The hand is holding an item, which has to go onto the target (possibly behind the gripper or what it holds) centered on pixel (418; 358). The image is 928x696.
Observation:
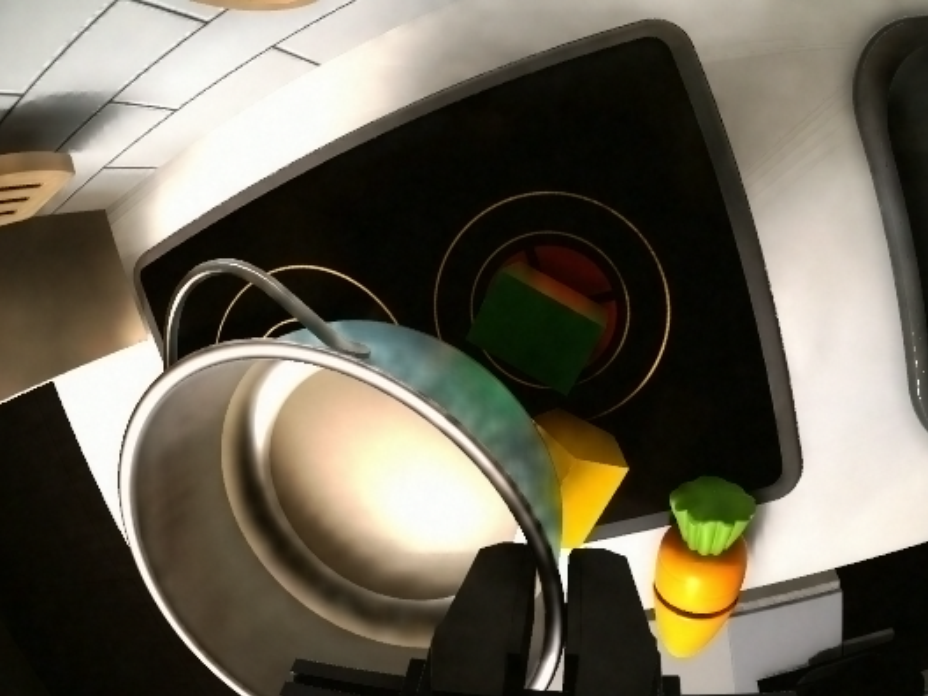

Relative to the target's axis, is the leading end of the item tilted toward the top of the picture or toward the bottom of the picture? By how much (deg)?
1° up

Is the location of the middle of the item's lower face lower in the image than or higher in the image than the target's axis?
lower

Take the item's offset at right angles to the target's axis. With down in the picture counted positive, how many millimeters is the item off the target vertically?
23.5 mm
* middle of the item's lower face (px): (386, 490)
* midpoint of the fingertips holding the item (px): (552, 574)
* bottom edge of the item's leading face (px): (398, 612)
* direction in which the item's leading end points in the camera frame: [0.24, -0.36, 0.90]
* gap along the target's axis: 69.9 mm
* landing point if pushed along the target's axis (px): (450, 415)
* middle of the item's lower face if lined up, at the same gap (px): (341, 415)
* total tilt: 1°
